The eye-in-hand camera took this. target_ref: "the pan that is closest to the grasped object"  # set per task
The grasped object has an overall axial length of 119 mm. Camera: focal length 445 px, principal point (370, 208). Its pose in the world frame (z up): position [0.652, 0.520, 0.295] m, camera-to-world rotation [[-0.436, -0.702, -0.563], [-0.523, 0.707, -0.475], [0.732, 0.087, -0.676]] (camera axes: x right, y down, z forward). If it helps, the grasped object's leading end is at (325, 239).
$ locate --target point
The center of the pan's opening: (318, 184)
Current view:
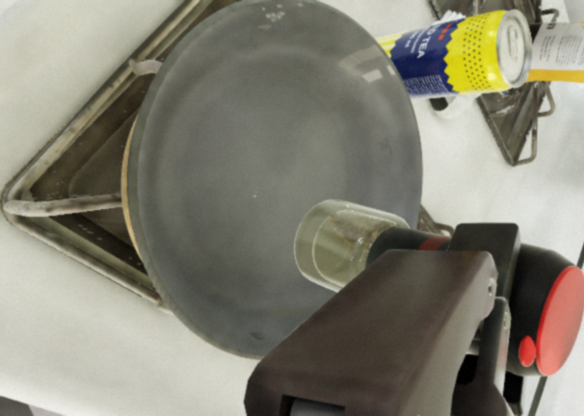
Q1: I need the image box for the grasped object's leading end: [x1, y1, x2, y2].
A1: [292, 199, 355, 279]
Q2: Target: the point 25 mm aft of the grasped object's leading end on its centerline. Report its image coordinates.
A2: (360, 251)
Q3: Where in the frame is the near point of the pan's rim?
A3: (140, 150)
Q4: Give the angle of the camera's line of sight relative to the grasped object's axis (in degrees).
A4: 43
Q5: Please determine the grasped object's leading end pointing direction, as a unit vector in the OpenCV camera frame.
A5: [-0.72, -0.18, 0.67]
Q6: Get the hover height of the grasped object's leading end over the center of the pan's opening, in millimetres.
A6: 32
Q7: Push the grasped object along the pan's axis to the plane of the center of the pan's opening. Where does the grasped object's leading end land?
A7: (287, 231)
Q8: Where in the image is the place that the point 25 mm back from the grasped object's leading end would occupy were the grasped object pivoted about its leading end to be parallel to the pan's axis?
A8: (361, 247)
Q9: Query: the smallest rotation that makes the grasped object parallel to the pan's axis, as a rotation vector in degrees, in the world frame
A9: [4, 3, 0]
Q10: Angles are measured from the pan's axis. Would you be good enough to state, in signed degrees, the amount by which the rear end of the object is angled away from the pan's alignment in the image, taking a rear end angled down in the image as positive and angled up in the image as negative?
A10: +5°
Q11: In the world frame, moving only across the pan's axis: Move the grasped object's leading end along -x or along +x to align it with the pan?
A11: +x
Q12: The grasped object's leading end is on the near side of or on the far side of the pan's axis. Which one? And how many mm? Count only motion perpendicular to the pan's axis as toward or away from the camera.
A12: 18 mm to the near side
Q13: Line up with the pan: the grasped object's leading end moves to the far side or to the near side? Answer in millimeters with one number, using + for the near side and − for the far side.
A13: -18
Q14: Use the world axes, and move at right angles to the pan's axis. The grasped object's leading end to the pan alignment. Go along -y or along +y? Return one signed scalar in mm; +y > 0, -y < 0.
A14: -34
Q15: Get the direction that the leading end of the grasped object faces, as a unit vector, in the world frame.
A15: [0.06, -0.07, -1.00]
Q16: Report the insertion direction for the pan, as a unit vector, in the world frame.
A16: [0.00, 0.00, -1.00]
